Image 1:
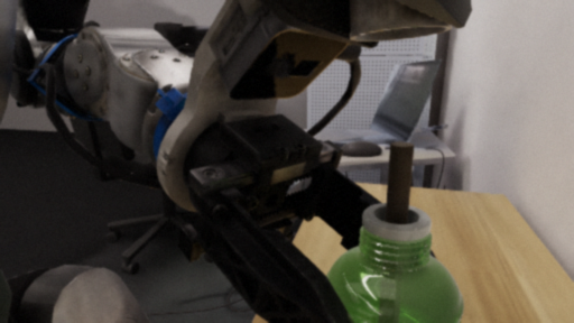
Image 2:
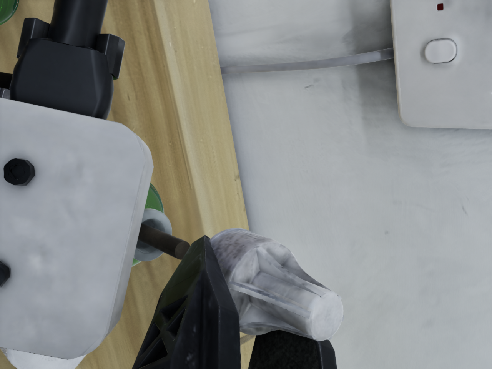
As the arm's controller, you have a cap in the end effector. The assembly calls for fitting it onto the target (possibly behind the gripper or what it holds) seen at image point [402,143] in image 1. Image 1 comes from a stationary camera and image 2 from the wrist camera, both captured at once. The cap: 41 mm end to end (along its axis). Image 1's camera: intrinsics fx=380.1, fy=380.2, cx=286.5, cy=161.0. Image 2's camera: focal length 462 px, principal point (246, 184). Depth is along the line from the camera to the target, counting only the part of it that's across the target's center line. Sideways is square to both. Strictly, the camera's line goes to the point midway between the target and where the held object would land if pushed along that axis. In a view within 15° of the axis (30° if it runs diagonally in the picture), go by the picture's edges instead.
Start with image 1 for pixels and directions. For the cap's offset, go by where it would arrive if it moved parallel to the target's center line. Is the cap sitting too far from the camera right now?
Yes
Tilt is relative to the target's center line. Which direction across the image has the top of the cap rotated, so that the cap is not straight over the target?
Left
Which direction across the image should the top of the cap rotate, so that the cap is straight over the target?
Right
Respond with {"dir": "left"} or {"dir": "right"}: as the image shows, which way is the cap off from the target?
{"dir": "left"}
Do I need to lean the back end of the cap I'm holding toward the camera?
Yes.
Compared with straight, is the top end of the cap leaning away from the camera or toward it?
Away
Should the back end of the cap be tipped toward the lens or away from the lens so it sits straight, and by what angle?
Toward the lens, 5°
